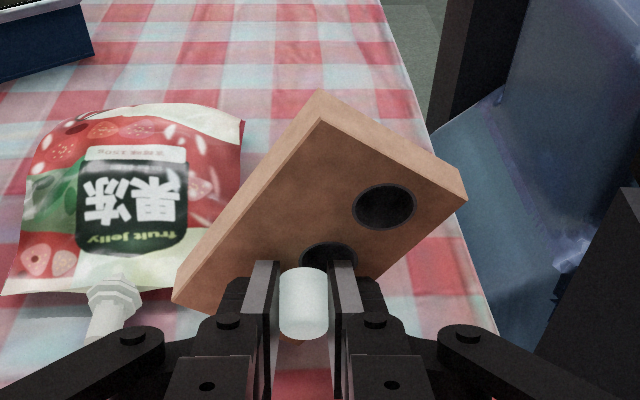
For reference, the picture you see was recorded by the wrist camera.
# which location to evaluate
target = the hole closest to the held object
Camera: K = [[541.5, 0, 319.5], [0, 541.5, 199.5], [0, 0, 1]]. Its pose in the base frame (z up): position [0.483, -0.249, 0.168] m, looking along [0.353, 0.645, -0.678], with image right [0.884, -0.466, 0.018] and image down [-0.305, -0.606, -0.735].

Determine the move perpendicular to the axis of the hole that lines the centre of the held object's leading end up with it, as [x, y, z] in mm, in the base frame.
[6.4, -3.1, 1.8]
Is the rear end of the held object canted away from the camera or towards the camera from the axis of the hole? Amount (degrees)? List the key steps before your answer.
Leading end at (304, 279)
10 mm back along its center line: (304, 311)
If it were straight, that would be at (304, 307)
The difference has a component of 3.6 px away from the camera
At about 2.14 px/mm, that's 3.6 / 2.14 = 1.7 mm
Its rear end leans asin(1.7 / 10) = 10° that way, so its leading end points towards the camera
Answer: Away, 10 degrees
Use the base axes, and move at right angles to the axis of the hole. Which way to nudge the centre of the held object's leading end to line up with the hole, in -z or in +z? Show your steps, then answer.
Move right ≈ 7.2 mm, along [0.90, -0.44, 0.04]
Move away from the camera ≈ -1.5 mm, along [0.03, -0.02, -1.00]
z: 7.2 × 0.04 + -1.5 × -1.0 = 1.8 mm
Answer: +z
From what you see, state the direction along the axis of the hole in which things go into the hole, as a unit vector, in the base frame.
[0.44, 0.90, 0.00]
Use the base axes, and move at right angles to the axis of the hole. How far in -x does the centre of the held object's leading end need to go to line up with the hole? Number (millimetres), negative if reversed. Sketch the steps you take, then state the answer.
Move right ≈ 7.2 mm, along [0.90, -0.44, 0.04]
Move away from the camera ≈ -1.5 mm, along [0.03, -0.02, -1.00]
x: 7.2 × 0.9 + -1.5 × 0.03 = 6.4 mm
Answer: -6.4
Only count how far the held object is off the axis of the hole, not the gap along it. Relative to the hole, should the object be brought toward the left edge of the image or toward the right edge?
It should be brought toward the right edge.
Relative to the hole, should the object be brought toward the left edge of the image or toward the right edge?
It should be brought toward the right edge.
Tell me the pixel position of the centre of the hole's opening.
(328, 261)
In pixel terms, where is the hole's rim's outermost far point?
(328, 278)
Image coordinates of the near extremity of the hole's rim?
(328, 243)
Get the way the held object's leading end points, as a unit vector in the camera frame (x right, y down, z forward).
[-0.01, -0.79, 0.61]
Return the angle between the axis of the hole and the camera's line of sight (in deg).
49 degrees
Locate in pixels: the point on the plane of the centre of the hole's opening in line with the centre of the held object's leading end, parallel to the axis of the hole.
(304, 266)
